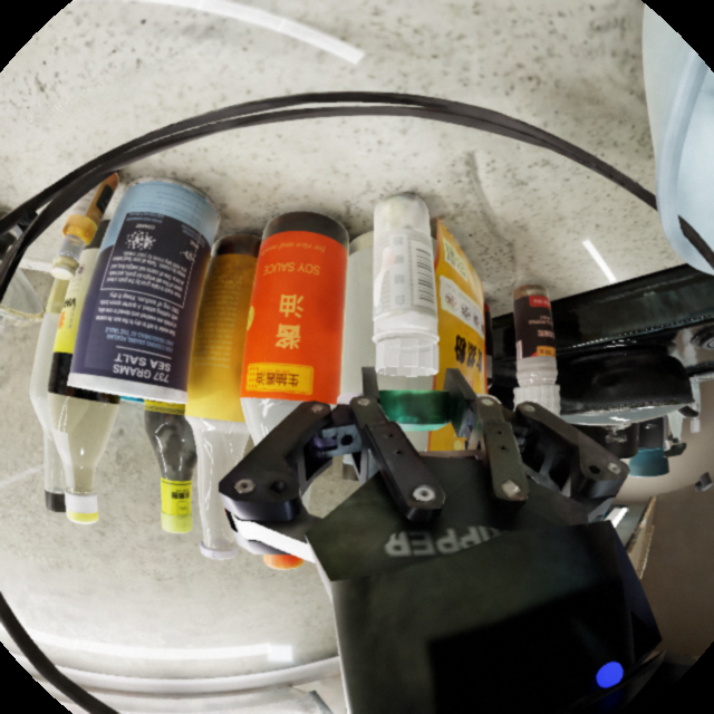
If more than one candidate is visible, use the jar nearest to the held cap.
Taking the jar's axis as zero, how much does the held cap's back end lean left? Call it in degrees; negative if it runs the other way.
-1
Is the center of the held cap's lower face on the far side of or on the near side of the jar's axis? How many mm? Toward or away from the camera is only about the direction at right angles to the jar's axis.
Unclear from this view: somewhere between 18 mm to the near side and 2 mm to the near side. I'd look again from closer, or from another side.
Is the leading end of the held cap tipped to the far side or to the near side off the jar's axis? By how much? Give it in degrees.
near side, 4 deg
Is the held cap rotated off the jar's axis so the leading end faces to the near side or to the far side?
near side
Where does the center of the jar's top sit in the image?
(406, 372)
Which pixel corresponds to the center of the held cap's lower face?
(411, 391)
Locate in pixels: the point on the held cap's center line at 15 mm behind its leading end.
(410, 419)
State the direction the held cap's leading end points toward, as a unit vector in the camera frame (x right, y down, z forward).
[0.03, -0.99, 0.14]
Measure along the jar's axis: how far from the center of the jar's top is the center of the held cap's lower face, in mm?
12 mm
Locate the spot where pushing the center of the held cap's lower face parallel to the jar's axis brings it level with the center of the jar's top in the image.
(411, 369)
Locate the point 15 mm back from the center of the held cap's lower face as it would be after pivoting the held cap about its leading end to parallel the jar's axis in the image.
(410, 420)
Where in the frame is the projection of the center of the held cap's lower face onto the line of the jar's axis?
(405, 393)
